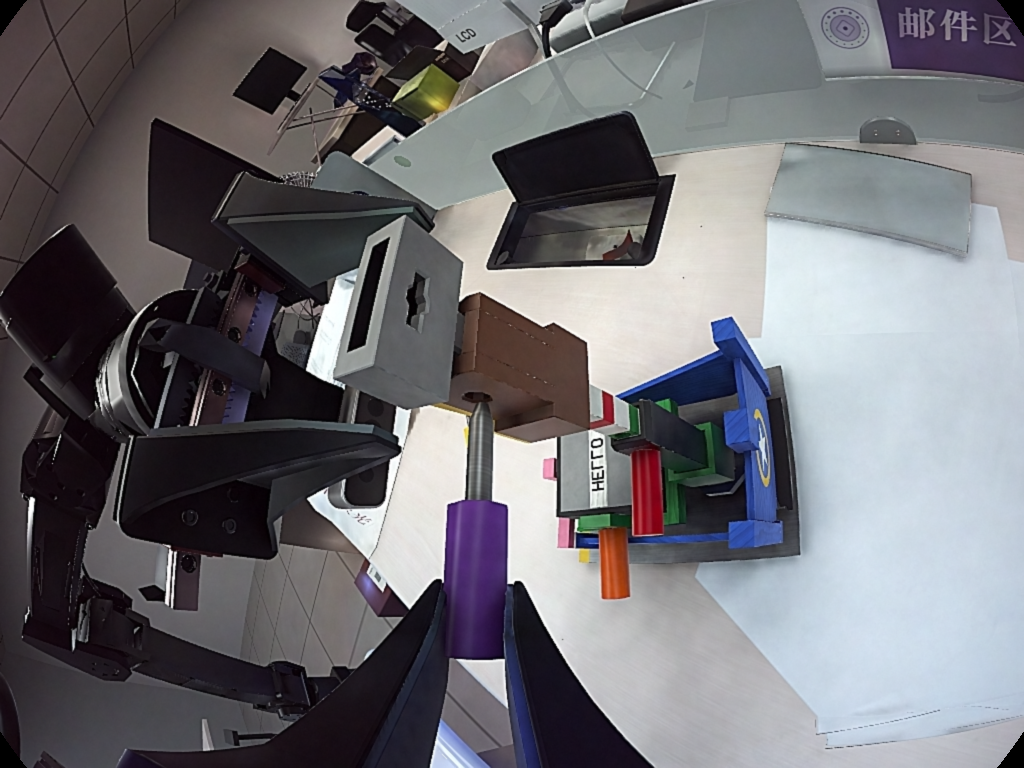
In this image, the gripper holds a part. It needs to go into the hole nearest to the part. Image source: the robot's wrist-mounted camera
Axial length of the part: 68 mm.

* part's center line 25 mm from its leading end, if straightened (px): (477, 492)
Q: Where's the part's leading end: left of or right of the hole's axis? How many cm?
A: 0.2 cm right
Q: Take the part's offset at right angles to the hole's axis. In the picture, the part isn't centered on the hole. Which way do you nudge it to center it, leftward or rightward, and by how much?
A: Leftward, 2 mm
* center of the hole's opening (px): (476, 397)
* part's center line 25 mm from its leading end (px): (478, 489)
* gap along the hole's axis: 0.3 cm
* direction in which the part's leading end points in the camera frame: [0.00, -0.85, 0.52]
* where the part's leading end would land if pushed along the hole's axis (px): (482, 395)
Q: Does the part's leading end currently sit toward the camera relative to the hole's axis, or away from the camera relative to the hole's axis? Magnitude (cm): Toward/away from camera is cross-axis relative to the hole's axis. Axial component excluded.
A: 0.2 cm toward
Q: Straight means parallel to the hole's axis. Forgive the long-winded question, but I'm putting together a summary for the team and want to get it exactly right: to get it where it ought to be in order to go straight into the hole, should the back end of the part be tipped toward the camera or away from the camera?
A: Away
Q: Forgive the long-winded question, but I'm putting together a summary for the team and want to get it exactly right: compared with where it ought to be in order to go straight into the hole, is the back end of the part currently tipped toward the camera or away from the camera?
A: Toward
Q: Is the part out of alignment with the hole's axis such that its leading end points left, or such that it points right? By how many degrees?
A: 1° left
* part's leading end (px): (482, 404)
